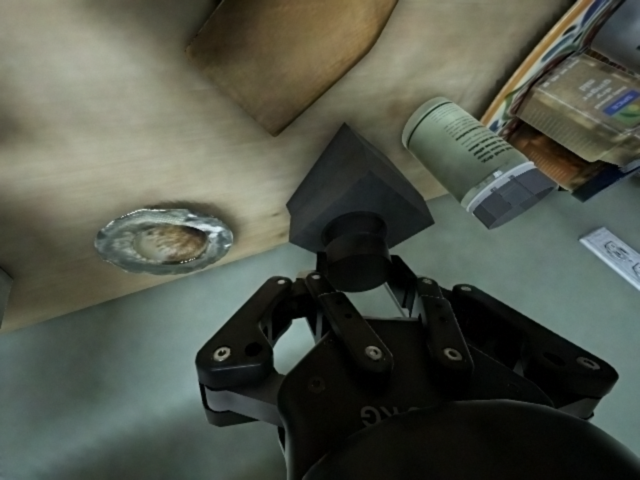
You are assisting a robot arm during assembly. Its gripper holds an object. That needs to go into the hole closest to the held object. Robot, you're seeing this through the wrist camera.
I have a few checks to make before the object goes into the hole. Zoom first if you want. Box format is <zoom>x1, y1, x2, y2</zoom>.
<zoom>290, 190, 420, 320</zoom>
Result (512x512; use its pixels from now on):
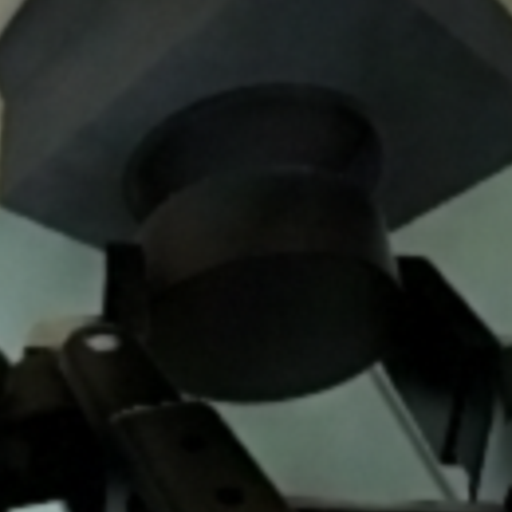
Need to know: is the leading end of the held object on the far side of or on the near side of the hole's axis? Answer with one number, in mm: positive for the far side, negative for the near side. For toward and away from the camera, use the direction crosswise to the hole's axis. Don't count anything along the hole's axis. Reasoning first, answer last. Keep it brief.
Leading end at (256, 252), hole at (257, 180)
Gap along the axis ≈ 18.3 mm
Pushed straight in, it lands at (245, 180)
Its miss has a component of 2.3 px to the near side
Scale that way ≈ 2.97 px/mm
Offset = 2.3 / 2.97 = 0.8 mm
So: -0.8
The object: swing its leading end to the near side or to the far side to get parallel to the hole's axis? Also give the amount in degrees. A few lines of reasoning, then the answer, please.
If it were straight, the object would be seen about 56° from end-on
It's seen about 51° from end-on
Its rear end leans 56 - 51 = 5° to the near side, so its leading end points to the far side
So: 5 deg to the near side
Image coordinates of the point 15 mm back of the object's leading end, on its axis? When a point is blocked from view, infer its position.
(267, 315)
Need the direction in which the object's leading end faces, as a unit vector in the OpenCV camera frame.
[-0.03, -0.73, 0.68]
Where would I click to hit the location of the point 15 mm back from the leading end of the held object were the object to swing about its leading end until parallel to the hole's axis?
(265, 319)
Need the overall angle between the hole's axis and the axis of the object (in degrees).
5
